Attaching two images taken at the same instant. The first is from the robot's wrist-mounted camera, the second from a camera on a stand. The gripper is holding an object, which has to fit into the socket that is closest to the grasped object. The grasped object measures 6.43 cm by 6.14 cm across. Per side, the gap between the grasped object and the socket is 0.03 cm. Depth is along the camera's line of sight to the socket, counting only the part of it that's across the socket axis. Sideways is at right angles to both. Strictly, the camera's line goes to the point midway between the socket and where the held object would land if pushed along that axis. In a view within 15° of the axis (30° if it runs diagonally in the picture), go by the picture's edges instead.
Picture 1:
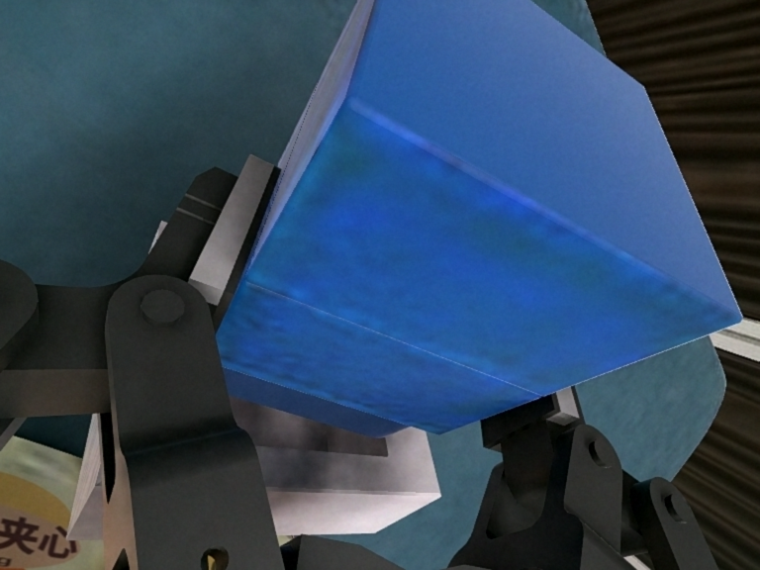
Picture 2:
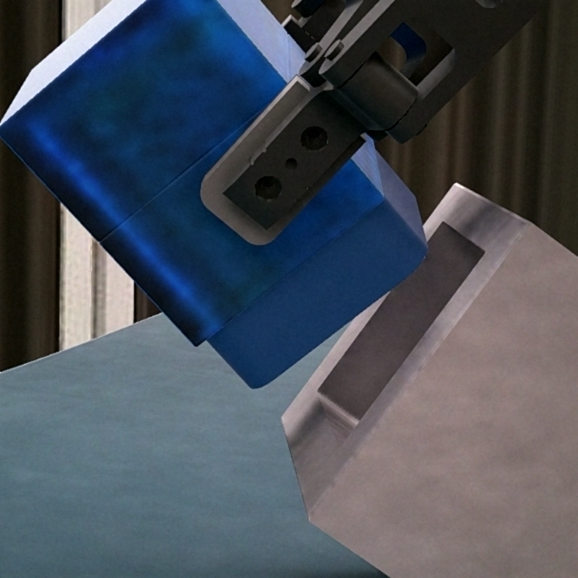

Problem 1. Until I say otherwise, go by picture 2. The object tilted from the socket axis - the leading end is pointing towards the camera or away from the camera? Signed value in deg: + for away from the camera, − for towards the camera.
7

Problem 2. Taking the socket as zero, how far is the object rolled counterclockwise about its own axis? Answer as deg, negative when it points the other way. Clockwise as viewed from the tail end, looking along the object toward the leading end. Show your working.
Across its leading end, its midline runs from [252, 354] to [423, 222]
Matched to the socket, that would run from [253, 361] to [419, 216]
So it's rolled about 11° clockwise
=> -11

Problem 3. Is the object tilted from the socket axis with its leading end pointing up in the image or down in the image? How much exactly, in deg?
down, 12°

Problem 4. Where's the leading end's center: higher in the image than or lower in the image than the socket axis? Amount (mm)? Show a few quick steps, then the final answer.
Leading end at [336, 289], socket at [394, 326]
Gap along the axis ≈ 18.9 mm
Pushed straight in, it lands at [392, 329]
Its miss has a component of 3.7 px down in the image
Scale that way ≈ 3.68 px/mm
Offset = 3.7 / 3.68 = 1.0 mm
=> lower, 1.0 mm

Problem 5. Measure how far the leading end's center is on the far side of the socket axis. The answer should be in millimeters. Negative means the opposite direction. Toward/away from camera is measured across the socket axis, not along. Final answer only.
0.4
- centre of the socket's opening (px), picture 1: [295, 359]
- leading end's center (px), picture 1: [323, 325]
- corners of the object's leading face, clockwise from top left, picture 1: [257, 218], [411, 285], [396, 445], [191, 385]
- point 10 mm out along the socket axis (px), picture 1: [309, 343]
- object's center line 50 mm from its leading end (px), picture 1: [406, 240]
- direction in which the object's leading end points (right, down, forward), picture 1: [-0.48, 0.46, 0.74]
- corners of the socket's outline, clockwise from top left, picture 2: [442, 220], [486, 251], [339, 448], [316, 390]
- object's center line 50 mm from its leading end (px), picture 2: [215, 152]
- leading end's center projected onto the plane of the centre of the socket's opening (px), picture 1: [296, 357]
